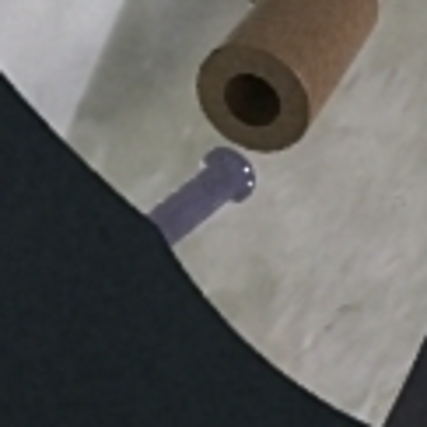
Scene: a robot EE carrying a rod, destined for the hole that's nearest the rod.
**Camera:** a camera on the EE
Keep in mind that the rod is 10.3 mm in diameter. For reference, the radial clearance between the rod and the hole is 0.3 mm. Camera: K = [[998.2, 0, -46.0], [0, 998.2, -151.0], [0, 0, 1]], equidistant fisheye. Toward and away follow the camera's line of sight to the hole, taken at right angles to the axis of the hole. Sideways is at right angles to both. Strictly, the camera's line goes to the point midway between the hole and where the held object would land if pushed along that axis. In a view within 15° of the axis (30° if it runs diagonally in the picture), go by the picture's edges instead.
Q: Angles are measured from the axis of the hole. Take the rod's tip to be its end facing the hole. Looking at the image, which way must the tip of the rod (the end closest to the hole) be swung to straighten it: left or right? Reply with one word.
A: left

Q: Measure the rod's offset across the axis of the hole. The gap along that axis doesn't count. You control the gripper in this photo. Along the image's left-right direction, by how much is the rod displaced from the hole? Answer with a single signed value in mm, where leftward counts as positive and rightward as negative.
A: -4.9 mm

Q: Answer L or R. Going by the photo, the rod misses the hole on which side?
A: R

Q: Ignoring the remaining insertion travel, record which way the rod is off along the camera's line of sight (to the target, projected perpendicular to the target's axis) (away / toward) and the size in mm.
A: Away, 2.4 mm

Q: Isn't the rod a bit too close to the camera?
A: No
